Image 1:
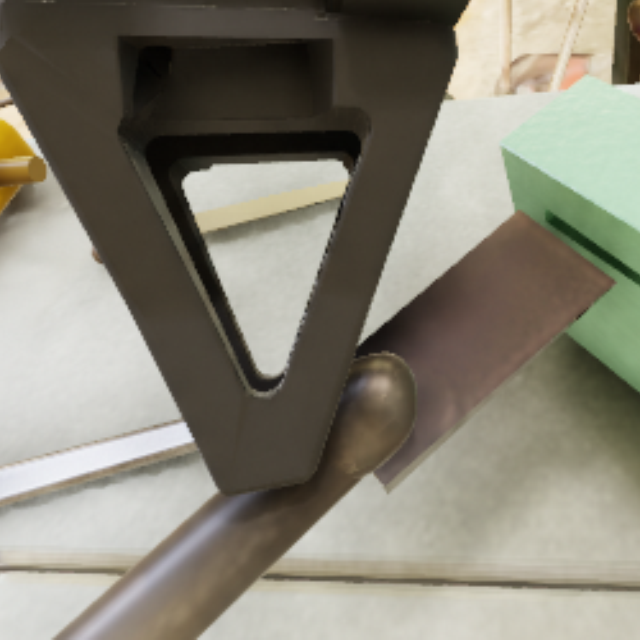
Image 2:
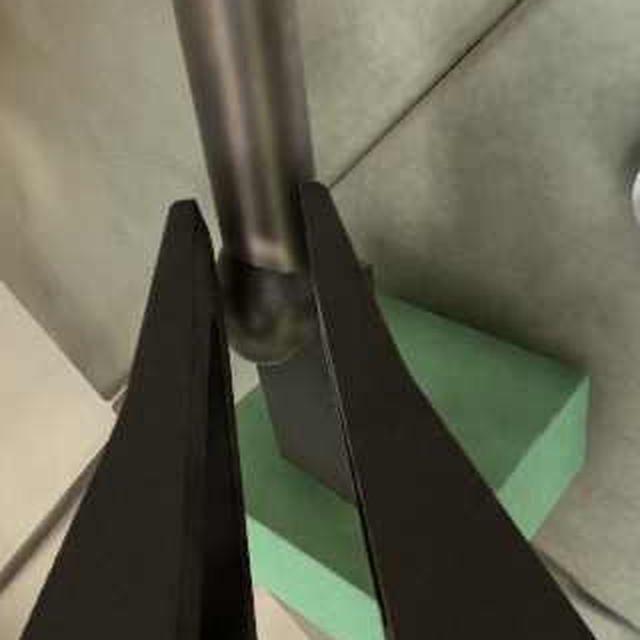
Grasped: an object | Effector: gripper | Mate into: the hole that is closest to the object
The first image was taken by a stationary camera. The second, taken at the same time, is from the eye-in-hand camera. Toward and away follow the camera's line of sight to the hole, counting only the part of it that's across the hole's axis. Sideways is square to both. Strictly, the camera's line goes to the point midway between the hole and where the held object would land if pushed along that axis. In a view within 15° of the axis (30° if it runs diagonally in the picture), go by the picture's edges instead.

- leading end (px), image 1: x=564, y=243
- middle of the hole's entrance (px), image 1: x=596, y=249
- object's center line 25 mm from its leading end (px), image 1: x=483, y=318
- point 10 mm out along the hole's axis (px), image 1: x=567, y=277
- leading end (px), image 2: x=335, y=489
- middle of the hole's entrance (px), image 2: x=337, y=484
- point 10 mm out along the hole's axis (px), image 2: x=329, y=454
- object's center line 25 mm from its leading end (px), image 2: x=320, y=403
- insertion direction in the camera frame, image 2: [0.14, 0.76, 0.63]
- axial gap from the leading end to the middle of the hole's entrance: 5.6 mm
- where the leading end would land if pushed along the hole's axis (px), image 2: x=340, y=506
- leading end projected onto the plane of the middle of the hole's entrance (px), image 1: x=581, y=228
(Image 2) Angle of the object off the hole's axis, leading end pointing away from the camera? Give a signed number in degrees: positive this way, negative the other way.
-1
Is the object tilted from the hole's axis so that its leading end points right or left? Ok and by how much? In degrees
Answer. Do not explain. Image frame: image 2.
3° left
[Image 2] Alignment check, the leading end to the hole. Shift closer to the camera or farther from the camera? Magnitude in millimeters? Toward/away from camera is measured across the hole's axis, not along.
5.9 mm farther
